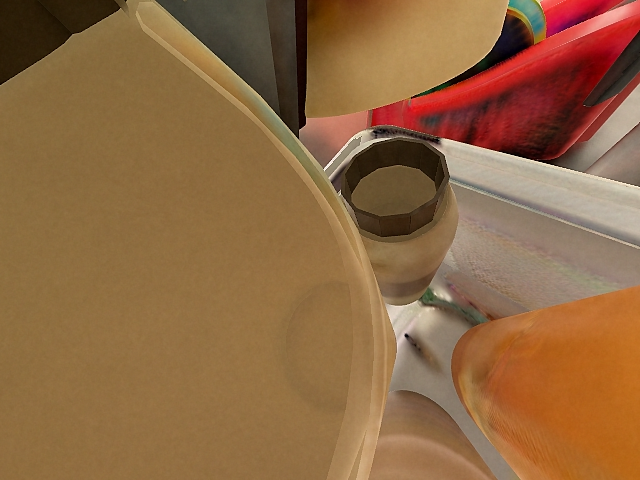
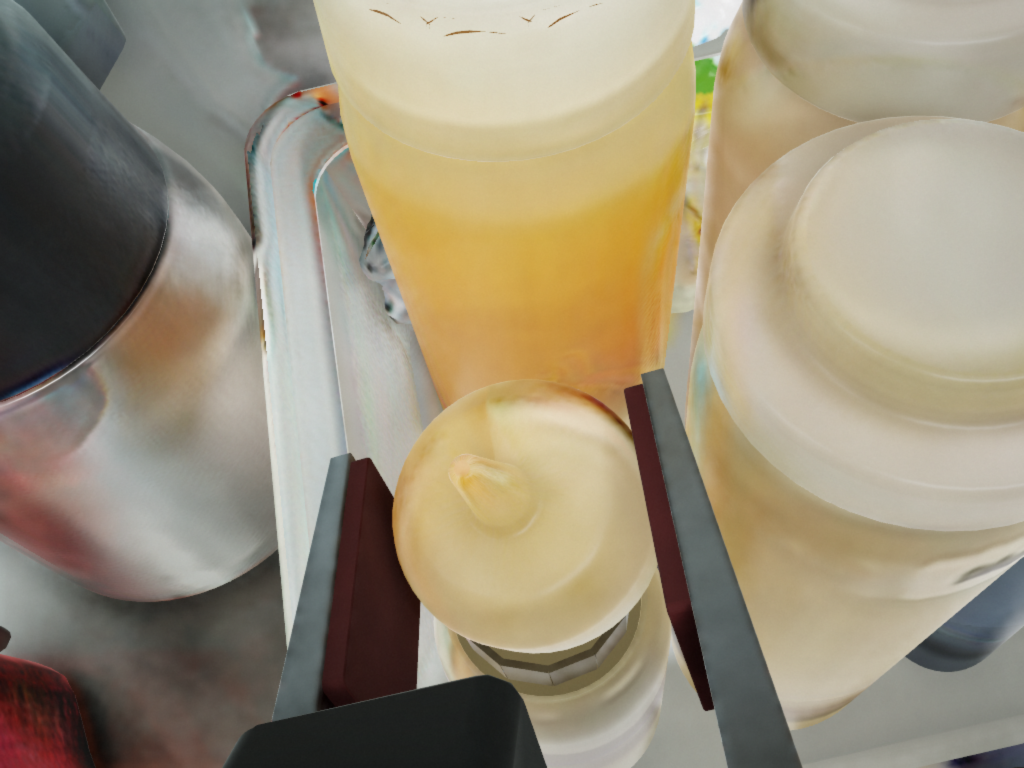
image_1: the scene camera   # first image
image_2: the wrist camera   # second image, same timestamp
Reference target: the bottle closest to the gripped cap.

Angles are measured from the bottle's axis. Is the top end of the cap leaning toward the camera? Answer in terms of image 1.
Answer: No
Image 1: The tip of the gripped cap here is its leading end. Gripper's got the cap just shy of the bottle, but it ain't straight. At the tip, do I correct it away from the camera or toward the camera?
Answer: Away
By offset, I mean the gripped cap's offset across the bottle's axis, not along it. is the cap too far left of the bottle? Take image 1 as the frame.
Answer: yes
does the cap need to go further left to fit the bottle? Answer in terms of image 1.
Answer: no
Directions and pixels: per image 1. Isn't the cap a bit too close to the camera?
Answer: Yes
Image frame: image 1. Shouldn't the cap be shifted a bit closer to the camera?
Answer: No
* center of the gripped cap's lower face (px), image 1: x=371, y=70
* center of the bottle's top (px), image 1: x=390, y=175
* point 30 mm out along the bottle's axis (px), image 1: x=386, y=87
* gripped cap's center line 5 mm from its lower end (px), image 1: x=369, y=39
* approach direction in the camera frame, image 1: [0.32, 0.42, 0.85]
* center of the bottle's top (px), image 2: x=539, y=578
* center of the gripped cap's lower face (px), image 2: x=538, y=521
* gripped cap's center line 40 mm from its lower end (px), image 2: x=464, y=470
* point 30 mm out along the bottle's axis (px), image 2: x=523, y=528
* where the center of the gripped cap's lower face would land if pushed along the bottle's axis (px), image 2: x=554, y=581
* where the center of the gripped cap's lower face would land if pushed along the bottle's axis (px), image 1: x=382, y=179
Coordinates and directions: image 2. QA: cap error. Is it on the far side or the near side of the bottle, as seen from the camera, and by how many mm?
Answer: Near side, 1 mm
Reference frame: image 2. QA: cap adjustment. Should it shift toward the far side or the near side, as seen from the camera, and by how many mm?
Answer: Far side, 1 mm
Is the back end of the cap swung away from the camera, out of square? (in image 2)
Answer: No
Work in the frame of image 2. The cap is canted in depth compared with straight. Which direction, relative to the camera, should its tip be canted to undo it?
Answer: Toward the camera
